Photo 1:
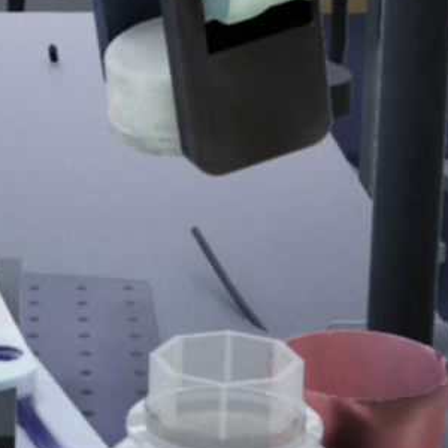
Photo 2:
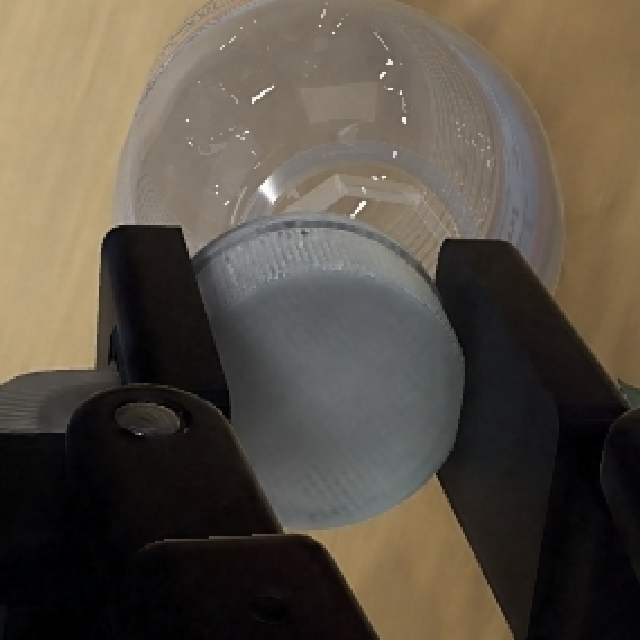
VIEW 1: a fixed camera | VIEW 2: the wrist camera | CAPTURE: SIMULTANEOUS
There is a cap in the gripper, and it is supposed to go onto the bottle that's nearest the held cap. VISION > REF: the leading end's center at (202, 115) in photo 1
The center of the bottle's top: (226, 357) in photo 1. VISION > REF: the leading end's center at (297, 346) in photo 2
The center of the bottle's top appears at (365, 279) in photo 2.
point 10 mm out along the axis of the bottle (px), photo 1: (228, 296)
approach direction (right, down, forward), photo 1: [-0.01, 0.97, 0.26]
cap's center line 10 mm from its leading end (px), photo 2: (315, 393)
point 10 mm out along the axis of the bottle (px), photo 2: (374, 296)
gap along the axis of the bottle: 36.2 mm
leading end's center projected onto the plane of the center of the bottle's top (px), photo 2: (279, 276)
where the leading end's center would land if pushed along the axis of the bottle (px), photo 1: (197, 336)
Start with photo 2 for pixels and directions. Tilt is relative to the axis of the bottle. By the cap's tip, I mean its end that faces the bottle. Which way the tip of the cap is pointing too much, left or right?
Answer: It points too much to the left.
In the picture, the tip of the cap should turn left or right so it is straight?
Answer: right
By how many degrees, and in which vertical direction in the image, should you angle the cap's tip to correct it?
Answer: 12° down
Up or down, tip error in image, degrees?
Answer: Up 12°
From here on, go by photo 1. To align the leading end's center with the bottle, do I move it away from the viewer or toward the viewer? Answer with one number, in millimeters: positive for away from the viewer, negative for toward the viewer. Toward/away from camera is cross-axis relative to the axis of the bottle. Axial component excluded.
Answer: -8.8
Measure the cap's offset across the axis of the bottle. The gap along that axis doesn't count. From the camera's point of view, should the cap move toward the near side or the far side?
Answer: Toward the near side.
